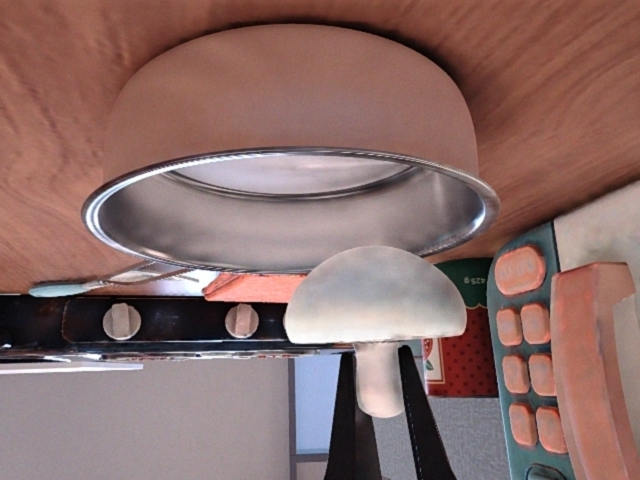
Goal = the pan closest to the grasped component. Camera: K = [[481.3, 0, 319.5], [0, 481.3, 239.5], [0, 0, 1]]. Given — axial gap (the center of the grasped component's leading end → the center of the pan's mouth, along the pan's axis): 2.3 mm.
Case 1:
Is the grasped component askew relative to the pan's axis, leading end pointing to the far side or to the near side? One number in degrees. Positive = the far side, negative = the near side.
-5

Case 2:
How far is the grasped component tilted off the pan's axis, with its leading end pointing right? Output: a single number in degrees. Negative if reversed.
-1

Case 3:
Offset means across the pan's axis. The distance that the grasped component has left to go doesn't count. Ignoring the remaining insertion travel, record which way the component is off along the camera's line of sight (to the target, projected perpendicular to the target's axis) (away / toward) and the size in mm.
Away, 4.7 mm

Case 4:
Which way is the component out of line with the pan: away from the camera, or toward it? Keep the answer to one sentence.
It is out of line away from the camera.

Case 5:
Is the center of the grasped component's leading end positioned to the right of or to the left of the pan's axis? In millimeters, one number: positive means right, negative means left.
19.0

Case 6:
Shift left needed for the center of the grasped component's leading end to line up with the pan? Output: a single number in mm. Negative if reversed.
19.0

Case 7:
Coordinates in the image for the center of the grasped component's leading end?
(369, 246)

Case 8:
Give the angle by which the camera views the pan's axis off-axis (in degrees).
74

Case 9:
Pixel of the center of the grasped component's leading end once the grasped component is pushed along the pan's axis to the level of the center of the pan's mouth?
(368, 238)

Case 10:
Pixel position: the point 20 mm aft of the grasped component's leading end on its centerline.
(374, 323)

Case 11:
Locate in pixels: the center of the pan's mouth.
(295, 236)

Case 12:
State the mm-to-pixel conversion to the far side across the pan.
1.1
